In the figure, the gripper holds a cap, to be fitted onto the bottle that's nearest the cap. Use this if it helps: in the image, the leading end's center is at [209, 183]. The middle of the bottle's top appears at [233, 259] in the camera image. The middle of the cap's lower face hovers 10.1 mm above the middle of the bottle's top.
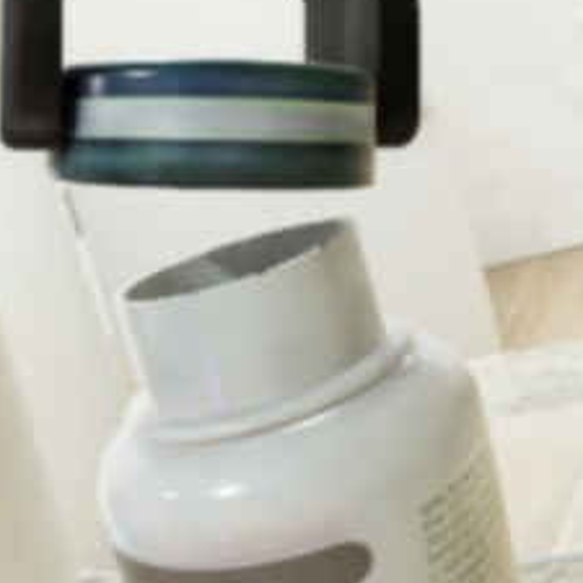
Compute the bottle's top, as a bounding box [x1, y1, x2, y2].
[113, 217, 356, 305]
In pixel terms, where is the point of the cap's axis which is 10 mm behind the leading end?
[211, 101]
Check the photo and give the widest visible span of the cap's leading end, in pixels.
330 px
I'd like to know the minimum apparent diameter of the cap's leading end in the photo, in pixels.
12 px
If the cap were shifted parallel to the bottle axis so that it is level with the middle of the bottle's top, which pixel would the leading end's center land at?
[234, 261]
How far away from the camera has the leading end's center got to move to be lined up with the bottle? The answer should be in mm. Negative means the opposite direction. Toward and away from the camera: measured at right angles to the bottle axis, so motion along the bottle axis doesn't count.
1.8
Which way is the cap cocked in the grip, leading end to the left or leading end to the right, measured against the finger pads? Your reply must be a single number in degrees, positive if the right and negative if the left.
-1.8
